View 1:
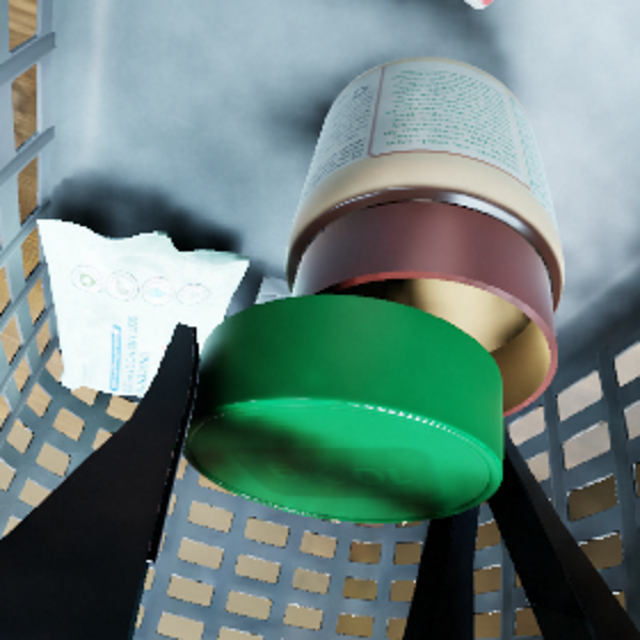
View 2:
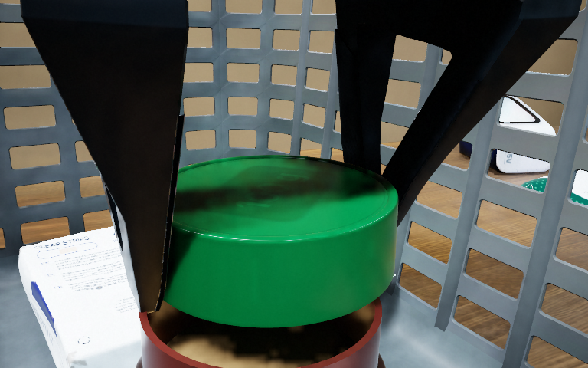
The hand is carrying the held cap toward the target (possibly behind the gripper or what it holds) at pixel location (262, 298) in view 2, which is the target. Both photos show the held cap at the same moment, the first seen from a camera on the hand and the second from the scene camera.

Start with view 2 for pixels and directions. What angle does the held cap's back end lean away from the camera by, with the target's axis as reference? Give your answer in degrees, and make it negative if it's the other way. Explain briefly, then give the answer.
If it were straight, the held cap would be seen about 65° from end-on
It's seen about 63° from end-on
Its back end leans 65 - 63 = 2° towards the camera, so its leading end points away from the camera
Answer: -2

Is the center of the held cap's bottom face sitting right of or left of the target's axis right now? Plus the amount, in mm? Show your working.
Leading end at [272, 256], target at [262, 298]
Gap along the axis ≈ 3.6 mm
Pushed straight on, it lands at [271, 268]
Its miss has a component of 8.7 px right
Scale that way ≈ 3.78 px/mm
Offset = 8.7 / 3.78 = 2.3 mm
Answer: 2.3 mm right

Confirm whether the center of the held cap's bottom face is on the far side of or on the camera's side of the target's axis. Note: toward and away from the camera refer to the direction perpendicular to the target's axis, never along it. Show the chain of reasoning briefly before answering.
View 2: leading end at [272, 256], target at [262, 298]
View 1: leading end at [348, 391], target at [418, 366]
Let g be the gap along the axis, d the offset away from view 2's camera, and s the offset to the right in view 2
s ≈ 2.3 mm
In view 2 it looks 11.2 mm out along the axis: 0.87 g + 0.5 d - 0.01 s = 11.2
In view 1 it looks -14.9 mm across the axis (right is positive): -0.84 d - 0.54 s = -14.9
Solving: g = 3.6 mm, d = 16.3 mm
Answer: Far side

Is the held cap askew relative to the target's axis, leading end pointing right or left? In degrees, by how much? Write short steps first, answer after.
Leading end at [272, 256]
20 mm back along its center line: [271, 188]
If it were straight, that would be at [273, 188]
The difference has a component of 1.6 px left
At about 3.76 px/mm, that's 1.6 / 3.76 = 0.4 mm
Its back end leans asin(0.4 / 20) = 1° that way, so its leading end points right
Answer: 1° right

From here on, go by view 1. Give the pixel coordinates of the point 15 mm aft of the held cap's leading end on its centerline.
[341, 454]

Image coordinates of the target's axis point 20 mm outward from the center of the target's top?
[410, 453]

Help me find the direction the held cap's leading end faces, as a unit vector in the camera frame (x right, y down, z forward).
[0.15, -0.82, 0.55]

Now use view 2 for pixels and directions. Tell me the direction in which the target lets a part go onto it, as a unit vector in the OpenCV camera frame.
[-0.03, 0.96, 0.29]

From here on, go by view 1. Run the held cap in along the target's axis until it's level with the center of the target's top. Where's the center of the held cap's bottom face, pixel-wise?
[351, 377]

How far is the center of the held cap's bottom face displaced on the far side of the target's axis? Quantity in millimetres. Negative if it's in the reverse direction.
7.8

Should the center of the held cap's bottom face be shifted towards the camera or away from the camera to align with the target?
Towards
